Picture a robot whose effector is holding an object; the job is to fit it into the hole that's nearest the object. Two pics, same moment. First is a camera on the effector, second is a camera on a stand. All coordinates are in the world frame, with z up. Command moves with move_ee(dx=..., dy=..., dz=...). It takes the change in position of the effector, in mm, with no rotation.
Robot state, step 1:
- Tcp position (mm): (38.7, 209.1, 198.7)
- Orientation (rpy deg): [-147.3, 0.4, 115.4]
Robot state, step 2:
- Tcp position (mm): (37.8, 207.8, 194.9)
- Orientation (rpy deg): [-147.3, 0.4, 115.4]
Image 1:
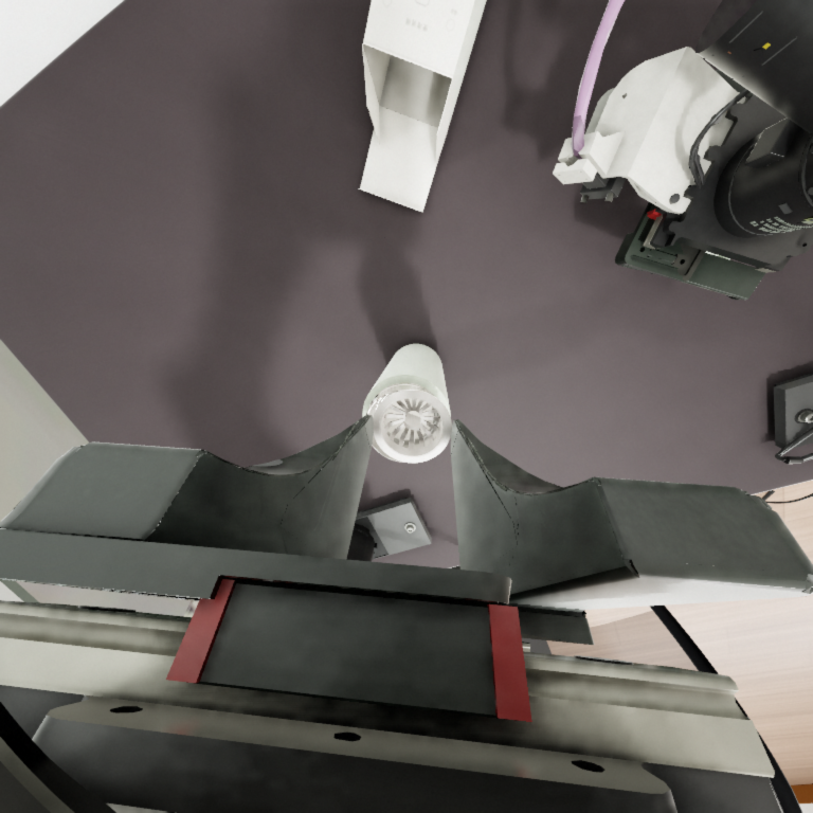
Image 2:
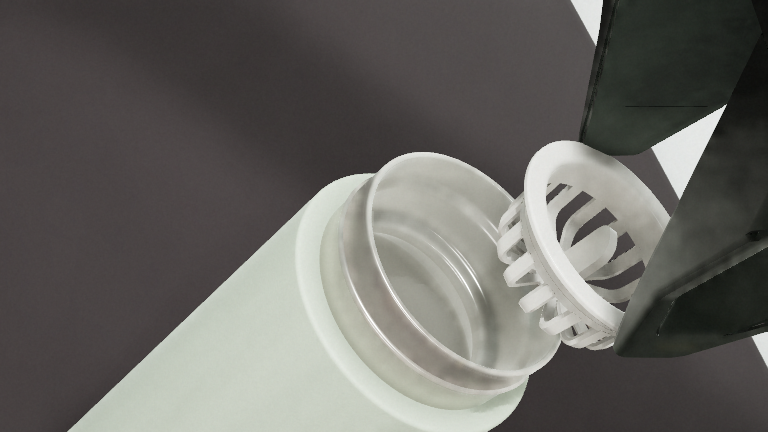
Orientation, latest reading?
[-147.3, 0.4, 115.4]
